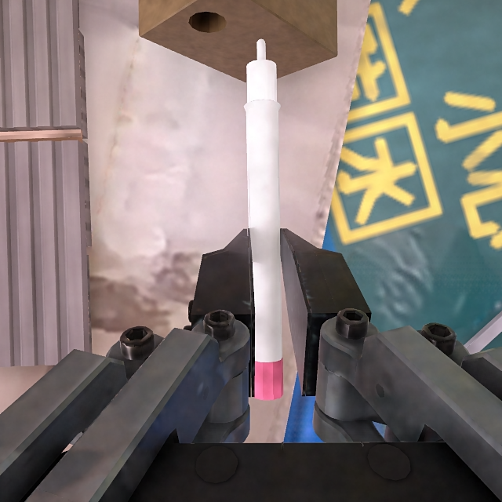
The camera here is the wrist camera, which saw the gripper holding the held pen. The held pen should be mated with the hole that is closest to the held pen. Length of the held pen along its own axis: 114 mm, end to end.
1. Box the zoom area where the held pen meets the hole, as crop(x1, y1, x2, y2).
crop(150, 0, 400, 250)
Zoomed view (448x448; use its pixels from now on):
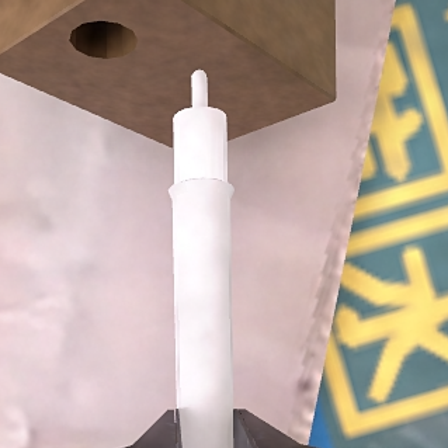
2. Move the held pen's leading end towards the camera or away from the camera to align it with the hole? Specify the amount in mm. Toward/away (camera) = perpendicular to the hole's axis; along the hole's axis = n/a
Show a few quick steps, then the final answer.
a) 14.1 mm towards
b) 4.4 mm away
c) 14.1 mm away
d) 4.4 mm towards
Leading end at [199, 70], hole at [103, 40]
Gap along the axis ≈ 7.7 mm
Pushed straight in, it lands at [198, 27]
Its miss has a component of 13.8 px towards the camera
Scale that way ≈ 3.12 px/mm
Offset = 13.8 / 3.12 = 4.4 mm
Answer: b
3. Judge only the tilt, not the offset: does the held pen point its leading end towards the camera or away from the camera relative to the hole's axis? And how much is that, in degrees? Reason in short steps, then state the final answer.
If it were straight, the held pen would be seen about 63° from end-on
It's seen about 64° from end-on
Its tail end leans 64 - 63 = 1° away from the camera, so its leading end points towards the camera
Answer: 1 degree towards
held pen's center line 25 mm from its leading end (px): [201, 211]
